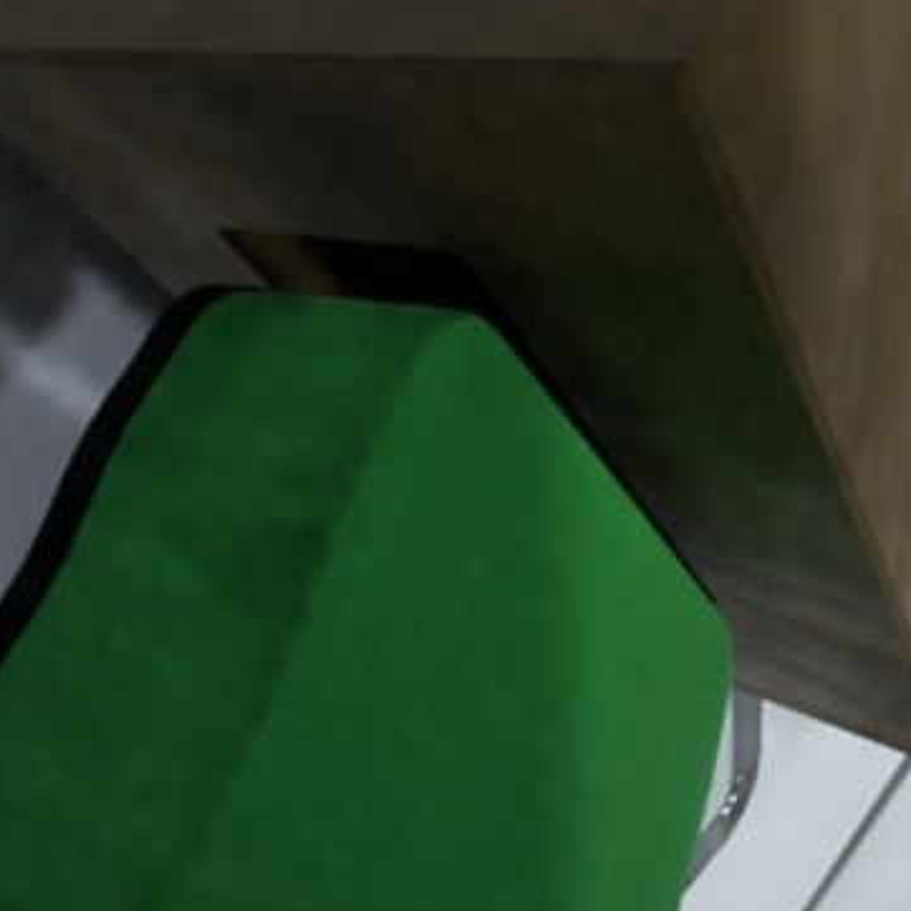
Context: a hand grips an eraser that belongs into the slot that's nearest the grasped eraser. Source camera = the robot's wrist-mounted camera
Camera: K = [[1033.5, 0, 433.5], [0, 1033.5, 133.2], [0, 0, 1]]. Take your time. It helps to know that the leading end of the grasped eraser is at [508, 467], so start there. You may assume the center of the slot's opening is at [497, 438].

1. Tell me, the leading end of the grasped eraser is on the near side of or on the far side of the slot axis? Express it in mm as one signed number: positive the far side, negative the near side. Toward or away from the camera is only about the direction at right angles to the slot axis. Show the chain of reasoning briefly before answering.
Leading end at [508, 467], slot at [497, 438]
Gap along the axis ≈ 3.6 mm
Pushed straight in, it lands at [527, 420]
Its miss has a component of 29.2 px to the near side
Scale that way ≈ 3.81 px/mm
Offset = 29.2 / 3.81 = 7.7 mm
Final answer: -7.7
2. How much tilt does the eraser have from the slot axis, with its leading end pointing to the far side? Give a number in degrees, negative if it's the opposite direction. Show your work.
If it were straight, the eraser would be seen about 75° from end-on
It's seen about 75° from end-on
Its back end leans 75 - 75 = 0°
Final answer: 0
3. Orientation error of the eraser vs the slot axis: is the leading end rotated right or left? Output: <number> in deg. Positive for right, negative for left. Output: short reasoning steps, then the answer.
Leading end at [508, 467]
20 mm back along its center line: [394, 773]
If it were straight, that would be at [386, 768]
The difference has a component of 9.2 px right
At about 16.68 px/mm, that's 9.2 / 16.68 = 0.6 mm
Its back end leans asin(0.6 / 20) = 2° that way, so its leading end points left
Final answer: -2
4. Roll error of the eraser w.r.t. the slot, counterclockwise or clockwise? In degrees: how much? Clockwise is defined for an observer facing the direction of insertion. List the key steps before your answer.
Across its leading end, its midline runs from [395, 439] to [642, 500]
Matched to the slot, that would run from [394, 437] to [643, 501]
So it's rolled about 1° counterclockwise
Final answer: 1° counterclockwise
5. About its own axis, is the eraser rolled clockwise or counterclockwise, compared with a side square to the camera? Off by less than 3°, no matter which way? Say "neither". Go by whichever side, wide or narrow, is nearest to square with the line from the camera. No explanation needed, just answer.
Counterclockwise
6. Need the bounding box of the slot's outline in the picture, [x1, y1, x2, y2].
[198, 214, 721, 607]
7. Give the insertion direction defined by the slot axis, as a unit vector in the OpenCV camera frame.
[0.41, -0.77, 0.48]
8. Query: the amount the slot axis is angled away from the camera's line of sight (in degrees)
74
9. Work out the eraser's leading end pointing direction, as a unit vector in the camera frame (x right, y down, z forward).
[0.39, -0.77, 0.50]
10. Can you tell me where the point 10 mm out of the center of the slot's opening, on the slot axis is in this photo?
[446, 561]
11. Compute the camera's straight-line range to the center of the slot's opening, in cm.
8.6 cm
